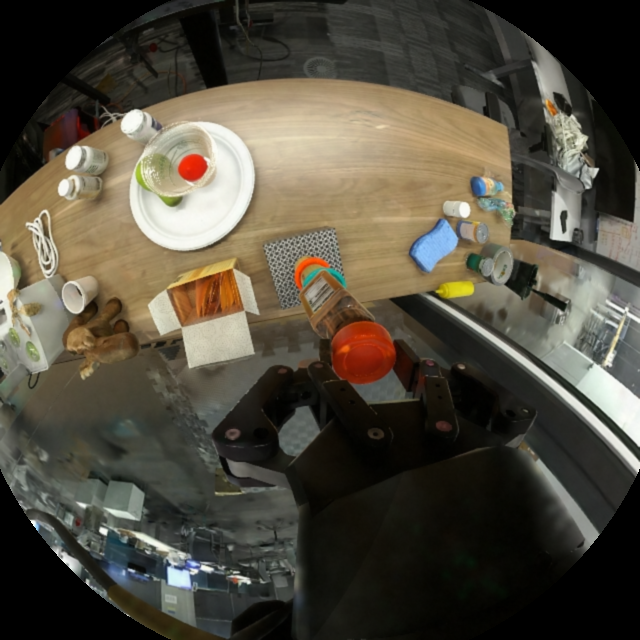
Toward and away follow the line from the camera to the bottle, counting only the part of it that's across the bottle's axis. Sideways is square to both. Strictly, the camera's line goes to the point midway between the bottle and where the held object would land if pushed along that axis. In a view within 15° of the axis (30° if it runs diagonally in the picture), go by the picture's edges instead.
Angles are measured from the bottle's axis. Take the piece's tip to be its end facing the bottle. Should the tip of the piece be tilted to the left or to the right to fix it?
The tip should be tilted to the left.
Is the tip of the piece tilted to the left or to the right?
The tip is tilted to the right.
